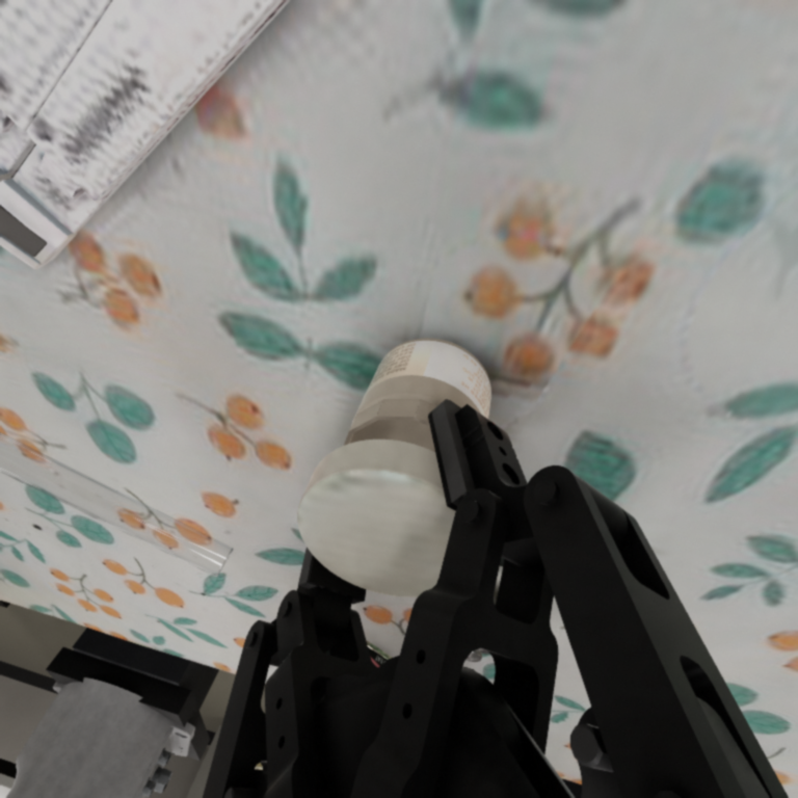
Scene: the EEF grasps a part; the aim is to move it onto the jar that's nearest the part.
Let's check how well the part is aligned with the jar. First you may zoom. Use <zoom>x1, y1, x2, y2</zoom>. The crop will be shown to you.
<zoom>200, 320, 520, 640</zoom>
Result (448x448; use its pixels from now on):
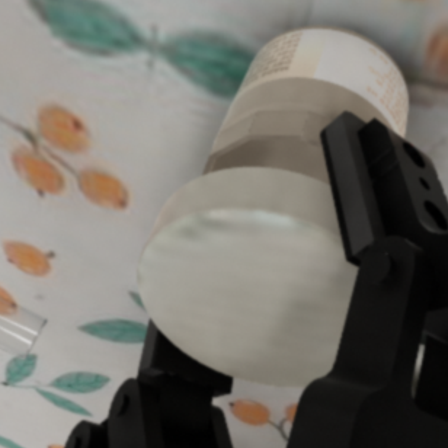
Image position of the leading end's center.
[273, 263]
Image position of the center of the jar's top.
[292, 210]
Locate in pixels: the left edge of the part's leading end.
[155, 228]
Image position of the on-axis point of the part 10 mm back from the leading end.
[264, 299]
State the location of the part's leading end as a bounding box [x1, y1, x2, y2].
[155, 166, 400, 342]
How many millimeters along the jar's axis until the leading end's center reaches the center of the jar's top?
18 mm
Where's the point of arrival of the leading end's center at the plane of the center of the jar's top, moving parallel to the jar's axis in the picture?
[291, 204]
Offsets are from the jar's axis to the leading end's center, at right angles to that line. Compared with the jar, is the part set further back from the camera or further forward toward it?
Further forward
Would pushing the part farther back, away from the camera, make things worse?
No
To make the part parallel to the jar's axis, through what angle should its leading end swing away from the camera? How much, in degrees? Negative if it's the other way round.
-4
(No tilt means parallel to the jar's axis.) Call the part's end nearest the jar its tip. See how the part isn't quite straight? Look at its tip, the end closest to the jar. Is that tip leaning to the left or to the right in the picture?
Left
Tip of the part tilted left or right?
Left
